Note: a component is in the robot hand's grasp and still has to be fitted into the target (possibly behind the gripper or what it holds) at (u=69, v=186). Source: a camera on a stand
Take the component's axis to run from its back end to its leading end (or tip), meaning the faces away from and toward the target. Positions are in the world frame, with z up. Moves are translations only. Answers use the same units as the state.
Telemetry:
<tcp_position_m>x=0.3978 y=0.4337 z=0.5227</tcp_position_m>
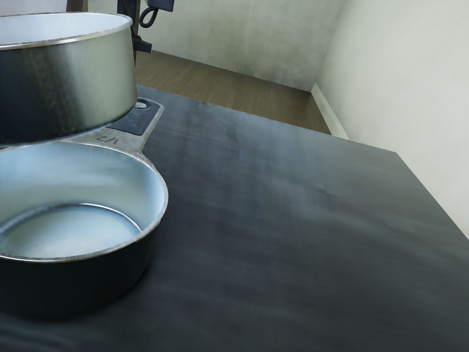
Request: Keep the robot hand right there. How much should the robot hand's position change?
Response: x=0.0000 y=0.0000 z=0.0000
